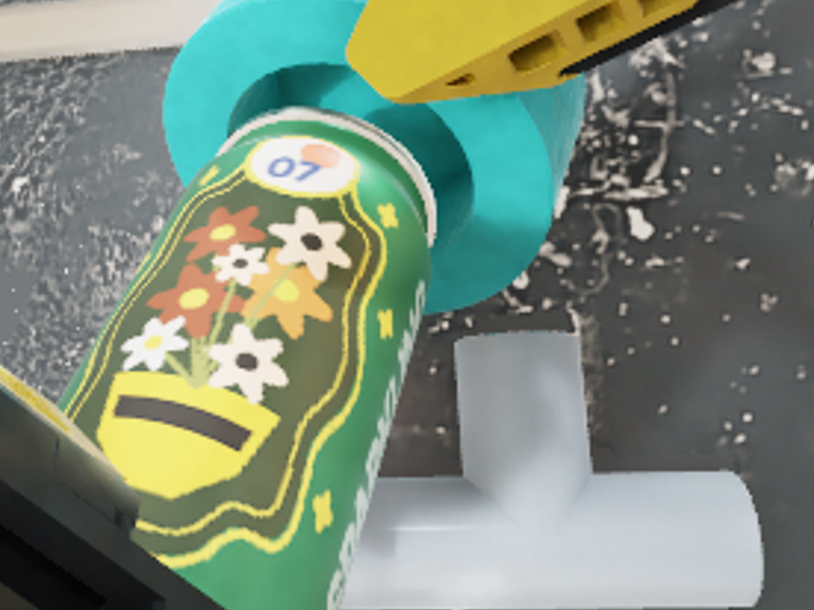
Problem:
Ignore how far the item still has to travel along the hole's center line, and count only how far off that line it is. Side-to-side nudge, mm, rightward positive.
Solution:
1.5 mm
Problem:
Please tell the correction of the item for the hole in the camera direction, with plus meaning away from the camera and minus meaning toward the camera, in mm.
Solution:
-2.9 mm
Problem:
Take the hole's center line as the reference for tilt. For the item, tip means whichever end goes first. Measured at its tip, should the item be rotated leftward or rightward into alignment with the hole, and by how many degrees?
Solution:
Rightward, 3°
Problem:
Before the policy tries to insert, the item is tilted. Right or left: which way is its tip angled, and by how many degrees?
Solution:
Left, 3 degrees
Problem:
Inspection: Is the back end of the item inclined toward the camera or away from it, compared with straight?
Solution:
The back end is inclined 6° toward the camera.
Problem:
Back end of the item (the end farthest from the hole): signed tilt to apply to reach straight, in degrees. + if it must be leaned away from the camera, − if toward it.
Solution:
6°
